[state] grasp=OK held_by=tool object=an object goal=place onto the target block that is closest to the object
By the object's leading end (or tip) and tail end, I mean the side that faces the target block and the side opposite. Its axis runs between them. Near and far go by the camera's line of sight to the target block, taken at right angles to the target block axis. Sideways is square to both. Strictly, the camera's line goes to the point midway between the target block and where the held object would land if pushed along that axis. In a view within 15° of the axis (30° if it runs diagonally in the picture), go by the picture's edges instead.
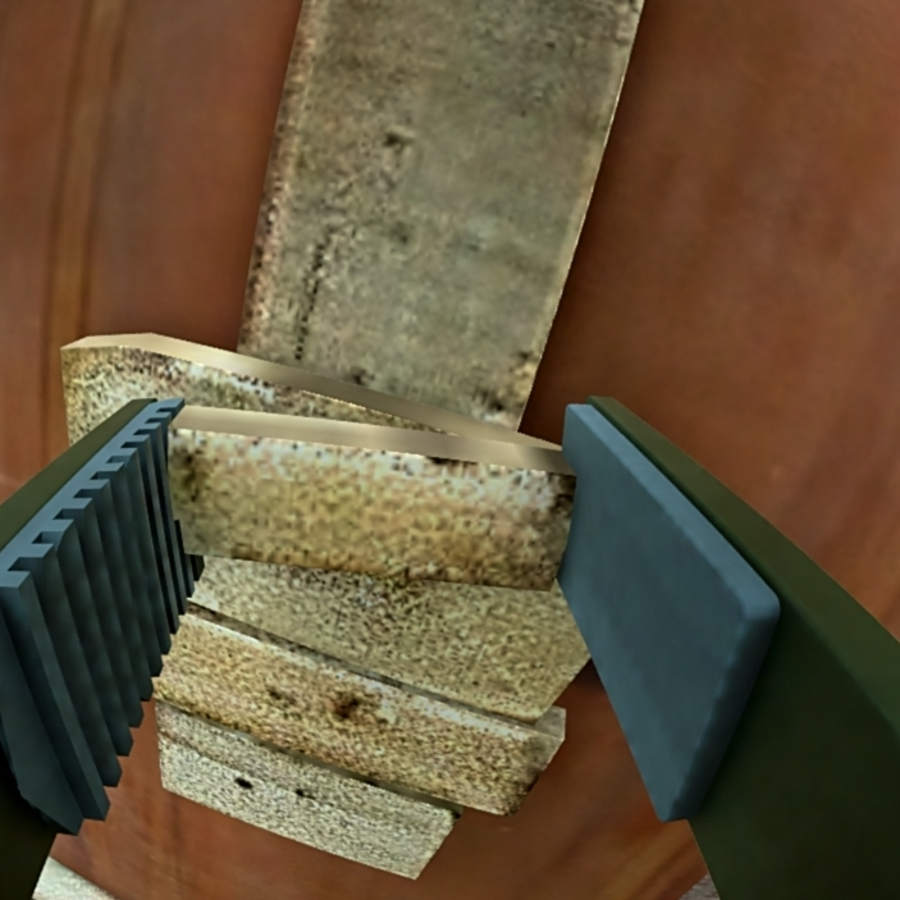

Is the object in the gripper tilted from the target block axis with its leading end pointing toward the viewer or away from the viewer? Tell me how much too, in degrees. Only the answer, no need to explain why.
Away, 8.2 degrees
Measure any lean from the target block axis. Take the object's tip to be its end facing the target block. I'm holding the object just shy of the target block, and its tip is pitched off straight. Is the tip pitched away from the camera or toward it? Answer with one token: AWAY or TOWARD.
AWAY
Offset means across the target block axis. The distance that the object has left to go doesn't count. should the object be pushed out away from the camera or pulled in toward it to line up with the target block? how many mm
pushed out away from the camera, 19.9 mm
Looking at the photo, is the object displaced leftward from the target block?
No
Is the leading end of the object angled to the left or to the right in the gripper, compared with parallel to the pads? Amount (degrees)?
Left, 0.3 degrees
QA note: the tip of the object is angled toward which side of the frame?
Left
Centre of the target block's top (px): (322, 535)
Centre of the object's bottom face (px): (371, 484)
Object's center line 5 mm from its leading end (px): (371, 501)
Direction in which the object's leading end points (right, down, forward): [-0.01, -0.47, 0.88]
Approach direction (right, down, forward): [0.25, -0.47, 0.85]
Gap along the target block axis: 12.8 mm
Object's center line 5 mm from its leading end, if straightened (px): (361, 501)
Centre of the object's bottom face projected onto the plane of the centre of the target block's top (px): (393, 448)
